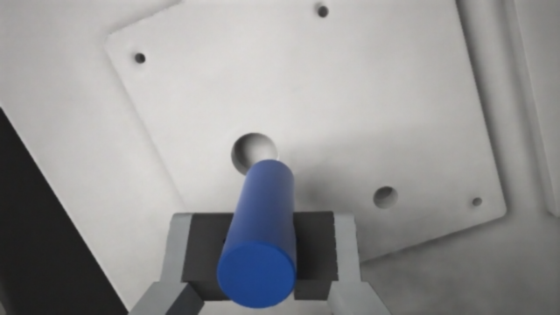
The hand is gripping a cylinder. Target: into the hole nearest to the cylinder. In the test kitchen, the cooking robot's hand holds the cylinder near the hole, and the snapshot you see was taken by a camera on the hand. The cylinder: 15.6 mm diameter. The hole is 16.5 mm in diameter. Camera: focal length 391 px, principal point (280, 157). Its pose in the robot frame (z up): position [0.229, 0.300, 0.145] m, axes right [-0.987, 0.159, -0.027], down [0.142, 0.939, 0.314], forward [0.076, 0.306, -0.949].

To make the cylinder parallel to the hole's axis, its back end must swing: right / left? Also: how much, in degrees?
0 degrees
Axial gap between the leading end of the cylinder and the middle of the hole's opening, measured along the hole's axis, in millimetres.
16.9 mm
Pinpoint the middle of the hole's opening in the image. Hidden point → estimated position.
(255, 156)
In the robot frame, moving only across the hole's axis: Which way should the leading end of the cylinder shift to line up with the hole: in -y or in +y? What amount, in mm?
-y, 4.1 mm
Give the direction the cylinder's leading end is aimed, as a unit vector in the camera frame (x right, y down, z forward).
[0.03, -0.31, 0.95]
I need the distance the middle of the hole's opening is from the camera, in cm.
13.8 cm
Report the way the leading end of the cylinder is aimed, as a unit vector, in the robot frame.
[0.00, 0.00, -1.00]
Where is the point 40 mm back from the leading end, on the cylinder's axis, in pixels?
(259, 251)
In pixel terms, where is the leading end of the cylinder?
(269, 182)
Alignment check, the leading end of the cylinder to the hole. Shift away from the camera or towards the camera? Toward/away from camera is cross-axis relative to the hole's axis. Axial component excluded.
Towards
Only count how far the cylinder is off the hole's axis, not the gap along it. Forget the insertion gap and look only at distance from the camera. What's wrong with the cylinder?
Too far from the camera.
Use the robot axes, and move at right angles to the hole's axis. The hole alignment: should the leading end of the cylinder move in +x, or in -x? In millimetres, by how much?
+x, 5.5 mm
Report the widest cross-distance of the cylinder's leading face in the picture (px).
50 px
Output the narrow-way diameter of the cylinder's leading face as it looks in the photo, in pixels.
46 px
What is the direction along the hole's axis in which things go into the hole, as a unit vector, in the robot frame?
[0.00, 0.00, -1.00]
